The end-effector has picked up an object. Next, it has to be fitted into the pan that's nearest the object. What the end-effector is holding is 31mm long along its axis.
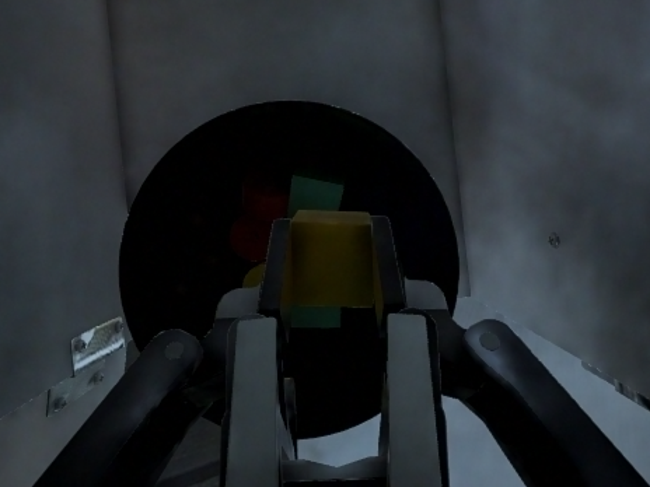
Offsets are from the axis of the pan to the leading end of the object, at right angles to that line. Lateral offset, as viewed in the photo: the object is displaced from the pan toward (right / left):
Right
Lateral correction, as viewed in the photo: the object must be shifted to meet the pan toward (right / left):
Left
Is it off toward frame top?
Yes
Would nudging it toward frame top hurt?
Yes
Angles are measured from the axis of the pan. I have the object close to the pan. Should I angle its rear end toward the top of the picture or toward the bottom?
Top
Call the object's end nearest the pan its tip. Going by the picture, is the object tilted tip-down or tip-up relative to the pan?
tip-up
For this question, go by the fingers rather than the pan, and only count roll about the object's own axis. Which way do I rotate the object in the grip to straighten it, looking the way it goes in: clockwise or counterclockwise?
counterclockwise
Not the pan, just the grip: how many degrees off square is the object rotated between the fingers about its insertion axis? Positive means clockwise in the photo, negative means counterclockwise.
4°
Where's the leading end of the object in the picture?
(332, 245)
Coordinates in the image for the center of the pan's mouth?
(290, 269)
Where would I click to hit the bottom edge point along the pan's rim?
(290, 436)
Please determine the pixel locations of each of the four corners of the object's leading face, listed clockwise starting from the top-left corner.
(297, 209), (369, 211), (365, 280), (296, 278)
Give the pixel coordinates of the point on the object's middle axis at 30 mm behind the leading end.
(332, 264)
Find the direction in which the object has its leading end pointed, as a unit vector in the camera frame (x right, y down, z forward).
[-0.03, -0.15, 0.99]
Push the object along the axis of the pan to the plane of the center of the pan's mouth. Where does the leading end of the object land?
(332, 242)
